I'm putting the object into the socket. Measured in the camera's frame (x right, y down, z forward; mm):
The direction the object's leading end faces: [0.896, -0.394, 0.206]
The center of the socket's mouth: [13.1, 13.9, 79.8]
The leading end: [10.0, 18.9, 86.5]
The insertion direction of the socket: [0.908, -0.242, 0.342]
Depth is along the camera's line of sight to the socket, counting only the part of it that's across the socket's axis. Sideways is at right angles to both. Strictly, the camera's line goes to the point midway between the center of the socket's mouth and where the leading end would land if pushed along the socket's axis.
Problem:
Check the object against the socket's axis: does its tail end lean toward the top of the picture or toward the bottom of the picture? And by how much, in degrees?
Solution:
Down, 6.5°
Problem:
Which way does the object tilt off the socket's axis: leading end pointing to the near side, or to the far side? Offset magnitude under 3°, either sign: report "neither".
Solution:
Near side
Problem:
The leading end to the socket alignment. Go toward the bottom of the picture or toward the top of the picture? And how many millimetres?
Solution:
Up, 2.0 mm
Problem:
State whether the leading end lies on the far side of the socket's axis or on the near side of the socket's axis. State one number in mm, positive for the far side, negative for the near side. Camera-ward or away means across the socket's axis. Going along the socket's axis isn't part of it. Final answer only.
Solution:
+8.5
